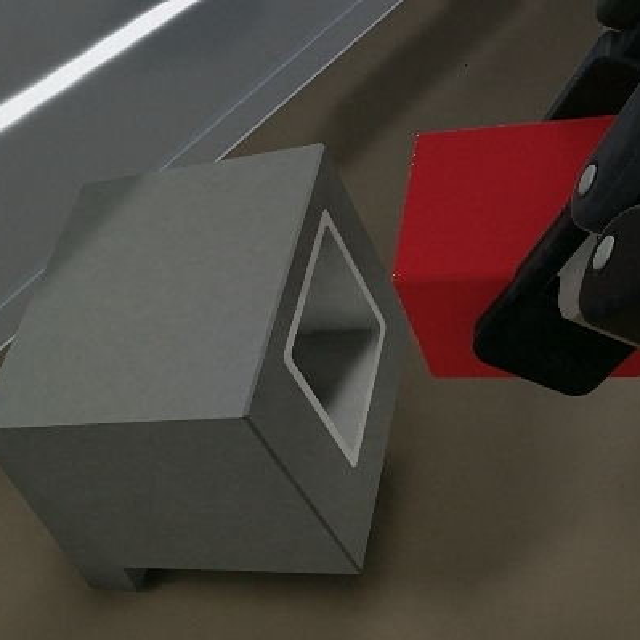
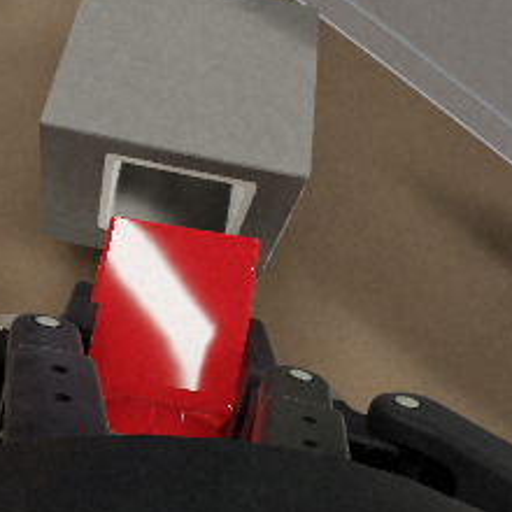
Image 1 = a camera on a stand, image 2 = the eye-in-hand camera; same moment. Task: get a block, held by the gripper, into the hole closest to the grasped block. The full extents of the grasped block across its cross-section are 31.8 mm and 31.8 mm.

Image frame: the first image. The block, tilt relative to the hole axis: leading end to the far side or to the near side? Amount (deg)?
near side, 4 degrees
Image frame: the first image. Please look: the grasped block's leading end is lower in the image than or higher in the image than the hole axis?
higher
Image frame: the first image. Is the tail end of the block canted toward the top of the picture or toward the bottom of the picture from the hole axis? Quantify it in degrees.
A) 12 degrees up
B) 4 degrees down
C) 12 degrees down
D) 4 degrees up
B
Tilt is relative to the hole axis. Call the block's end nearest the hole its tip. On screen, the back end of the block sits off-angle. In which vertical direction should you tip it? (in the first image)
Up
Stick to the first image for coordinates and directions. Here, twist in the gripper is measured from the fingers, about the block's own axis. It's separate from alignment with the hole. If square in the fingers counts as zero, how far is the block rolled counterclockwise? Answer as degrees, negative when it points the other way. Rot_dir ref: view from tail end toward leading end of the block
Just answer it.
7
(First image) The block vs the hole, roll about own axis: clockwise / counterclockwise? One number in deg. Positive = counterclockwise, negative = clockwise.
6
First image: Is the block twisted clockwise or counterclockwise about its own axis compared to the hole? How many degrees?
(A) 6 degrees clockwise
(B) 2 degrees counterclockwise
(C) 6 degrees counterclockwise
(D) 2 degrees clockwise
C
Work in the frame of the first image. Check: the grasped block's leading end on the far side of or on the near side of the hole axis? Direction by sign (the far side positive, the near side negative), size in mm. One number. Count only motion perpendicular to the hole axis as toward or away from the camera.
-9.5
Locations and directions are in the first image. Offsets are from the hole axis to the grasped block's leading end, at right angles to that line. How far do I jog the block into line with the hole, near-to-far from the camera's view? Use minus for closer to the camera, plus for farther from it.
+9.5 mm
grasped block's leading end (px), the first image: (424, 259)
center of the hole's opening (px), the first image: (340, 340)
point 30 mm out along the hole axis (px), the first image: (489, 328)
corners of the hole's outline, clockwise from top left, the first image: (326, 222), (381, 326), (353, 455), (289, 356)
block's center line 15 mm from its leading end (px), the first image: (509, 255)
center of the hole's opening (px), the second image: (172, 207)
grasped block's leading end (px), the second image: (182, 256)
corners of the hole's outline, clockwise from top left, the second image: (114, 159), (247, 186), (222, 249), (106, 225)
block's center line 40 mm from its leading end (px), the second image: (149, 427)
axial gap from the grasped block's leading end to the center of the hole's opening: 21.9 mm
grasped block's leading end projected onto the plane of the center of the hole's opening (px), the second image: (196, 177)
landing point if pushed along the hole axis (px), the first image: (313, 271)
